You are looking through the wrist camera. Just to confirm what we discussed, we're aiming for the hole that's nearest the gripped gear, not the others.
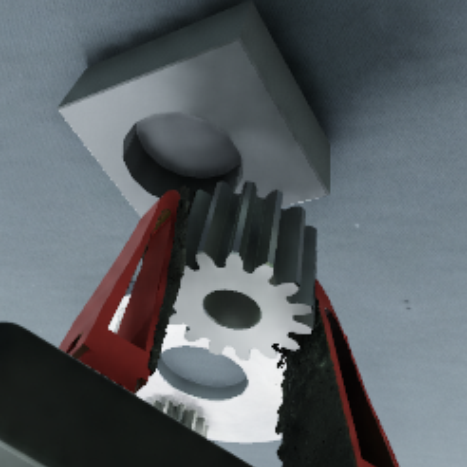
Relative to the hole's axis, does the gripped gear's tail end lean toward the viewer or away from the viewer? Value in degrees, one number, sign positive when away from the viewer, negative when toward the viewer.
-1.5
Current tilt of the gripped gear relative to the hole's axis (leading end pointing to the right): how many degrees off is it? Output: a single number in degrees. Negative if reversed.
1.2
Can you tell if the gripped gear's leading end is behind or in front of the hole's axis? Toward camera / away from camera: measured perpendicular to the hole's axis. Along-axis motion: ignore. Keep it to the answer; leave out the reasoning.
in front
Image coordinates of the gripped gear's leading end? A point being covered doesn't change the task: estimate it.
(246, 233)
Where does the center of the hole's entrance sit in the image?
(181, 162)
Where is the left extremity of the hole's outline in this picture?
(122, 145)
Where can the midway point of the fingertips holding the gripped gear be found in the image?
(246, 241)
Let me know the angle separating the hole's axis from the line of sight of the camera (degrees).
45.0°
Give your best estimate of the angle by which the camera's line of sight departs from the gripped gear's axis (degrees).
48.5°
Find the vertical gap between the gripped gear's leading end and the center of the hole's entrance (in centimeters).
2.71 cm
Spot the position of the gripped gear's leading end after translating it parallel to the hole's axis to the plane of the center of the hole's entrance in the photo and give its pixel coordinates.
(257, 170)
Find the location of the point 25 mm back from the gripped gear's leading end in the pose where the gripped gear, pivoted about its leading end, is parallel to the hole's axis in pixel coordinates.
(233, 310)
